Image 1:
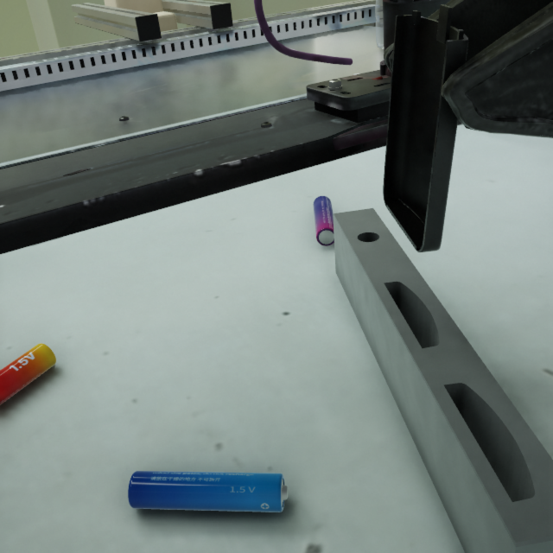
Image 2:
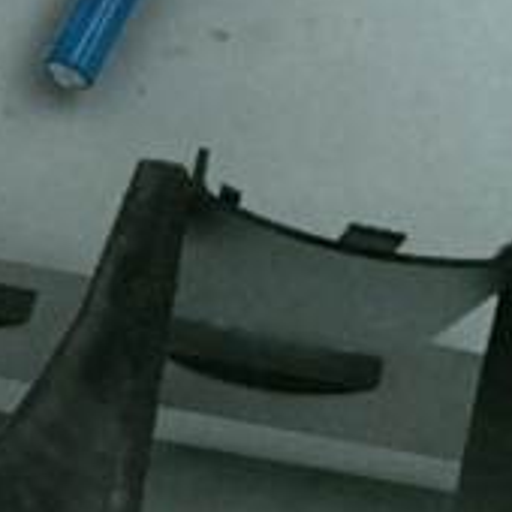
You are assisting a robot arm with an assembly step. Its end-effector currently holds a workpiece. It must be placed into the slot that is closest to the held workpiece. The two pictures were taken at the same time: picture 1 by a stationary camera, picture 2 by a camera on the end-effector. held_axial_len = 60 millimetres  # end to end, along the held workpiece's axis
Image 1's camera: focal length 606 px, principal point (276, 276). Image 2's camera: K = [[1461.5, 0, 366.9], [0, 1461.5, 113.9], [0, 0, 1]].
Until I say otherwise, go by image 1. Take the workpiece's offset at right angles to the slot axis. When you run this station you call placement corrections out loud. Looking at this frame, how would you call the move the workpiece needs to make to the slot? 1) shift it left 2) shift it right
2
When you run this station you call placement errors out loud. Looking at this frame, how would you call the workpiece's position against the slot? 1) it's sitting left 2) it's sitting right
1
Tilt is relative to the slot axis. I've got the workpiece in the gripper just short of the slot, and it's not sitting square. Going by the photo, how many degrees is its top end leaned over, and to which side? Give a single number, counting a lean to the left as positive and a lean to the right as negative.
-4°
